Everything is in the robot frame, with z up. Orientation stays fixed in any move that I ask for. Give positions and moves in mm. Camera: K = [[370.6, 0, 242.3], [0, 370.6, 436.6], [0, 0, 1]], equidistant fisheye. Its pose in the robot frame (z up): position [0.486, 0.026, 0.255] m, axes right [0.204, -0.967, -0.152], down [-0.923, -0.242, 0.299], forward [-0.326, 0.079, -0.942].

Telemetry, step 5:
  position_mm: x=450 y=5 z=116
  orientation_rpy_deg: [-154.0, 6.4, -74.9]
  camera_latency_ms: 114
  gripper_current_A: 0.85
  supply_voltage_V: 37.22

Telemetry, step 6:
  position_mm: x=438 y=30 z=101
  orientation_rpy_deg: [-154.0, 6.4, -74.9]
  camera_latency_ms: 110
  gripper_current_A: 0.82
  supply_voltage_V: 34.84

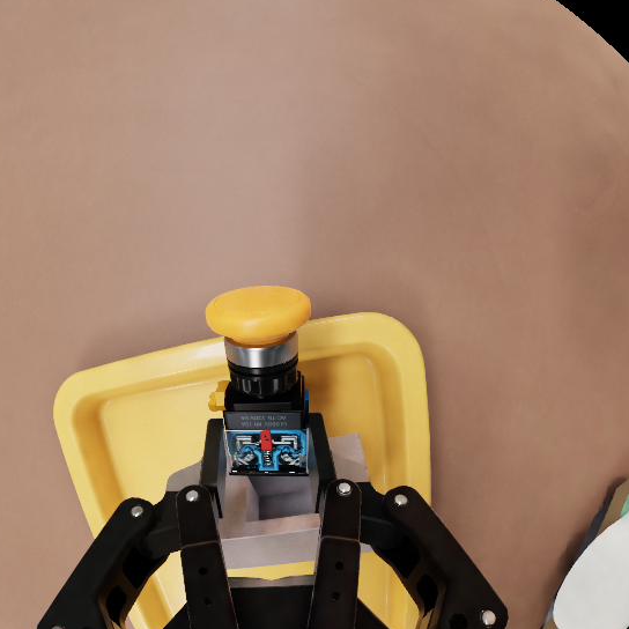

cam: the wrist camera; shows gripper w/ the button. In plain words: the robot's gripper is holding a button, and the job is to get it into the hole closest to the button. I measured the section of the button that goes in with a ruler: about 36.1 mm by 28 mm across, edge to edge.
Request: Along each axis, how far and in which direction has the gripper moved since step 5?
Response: x=-12 y=25 z=-15
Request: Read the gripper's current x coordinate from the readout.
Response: 438 mm
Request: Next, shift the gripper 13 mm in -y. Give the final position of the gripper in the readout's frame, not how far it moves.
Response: x=438 y=17 z=101
